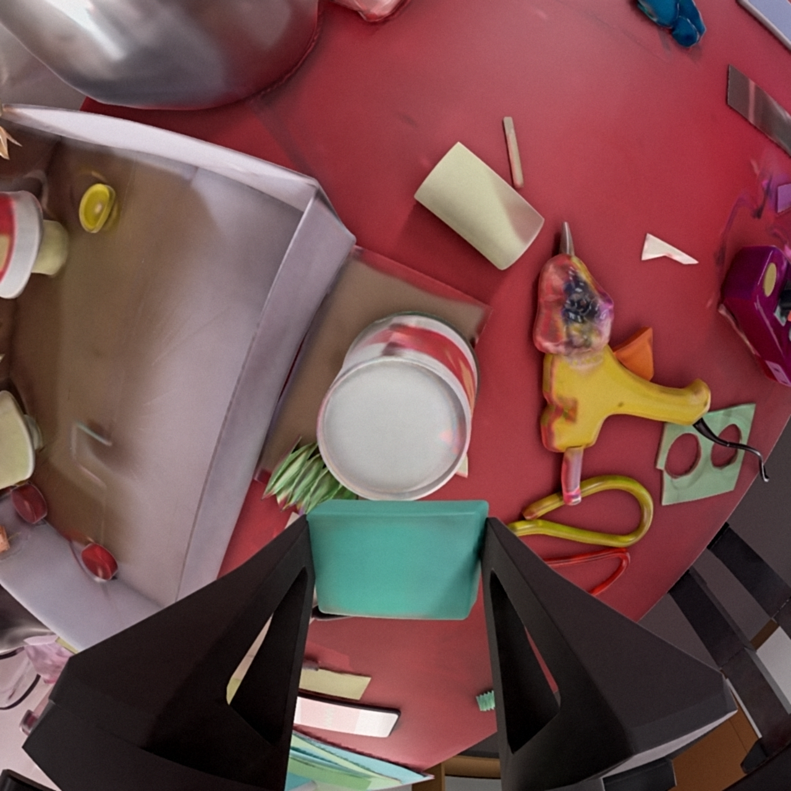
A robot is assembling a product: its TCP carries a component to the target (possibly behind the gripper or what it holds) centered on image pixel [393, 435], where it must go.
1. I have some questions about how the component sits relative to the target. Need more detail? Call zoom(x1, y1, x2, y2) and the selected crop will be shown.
zoom(190, 260, 540, 610)
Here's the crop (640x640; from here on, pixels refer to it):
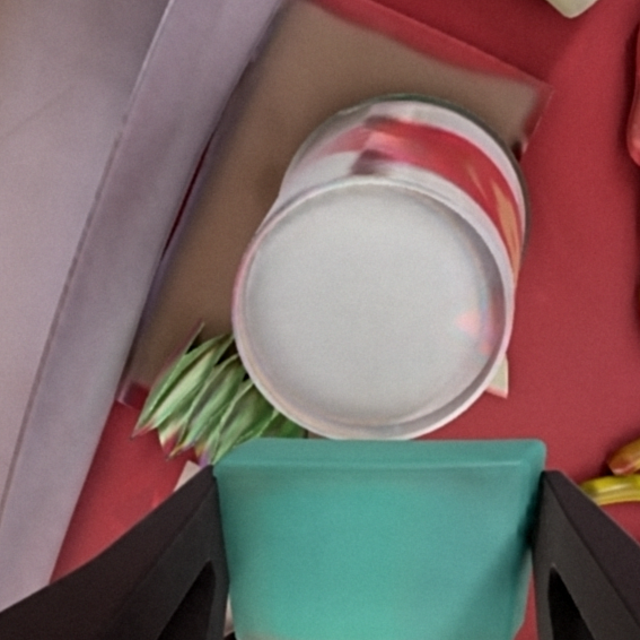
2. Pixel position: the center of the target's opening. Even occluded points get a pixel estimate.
[372, 321]
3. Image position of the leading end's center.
[392, 543]
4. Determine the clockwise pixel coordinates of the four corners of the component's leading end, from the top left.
[239, 433], [547, 435], [522, 625], [262, 623]
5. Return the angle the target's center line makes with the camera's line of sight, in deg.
22.6
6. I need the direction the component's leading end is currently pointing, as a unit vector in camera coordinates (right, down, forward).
[0.03, -0.25, 0.97]
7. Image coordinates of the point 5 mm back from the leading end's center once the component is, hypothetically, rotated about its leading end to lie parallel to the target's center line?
[392, 563]
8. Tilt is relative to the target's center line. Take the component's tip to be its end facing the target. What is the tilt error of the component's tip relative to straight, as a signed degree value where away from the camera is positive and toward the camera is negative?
+1.9°
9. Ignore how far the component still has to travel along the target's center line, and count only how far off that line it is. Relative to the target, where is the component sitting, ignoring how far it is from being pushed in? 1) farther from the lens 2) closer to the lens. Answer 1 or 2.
1
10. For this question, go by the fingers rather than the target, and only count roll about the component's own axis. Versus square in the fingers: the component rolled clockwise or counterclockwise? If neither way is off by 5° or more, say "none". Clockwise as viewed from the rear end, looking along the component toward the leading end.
none
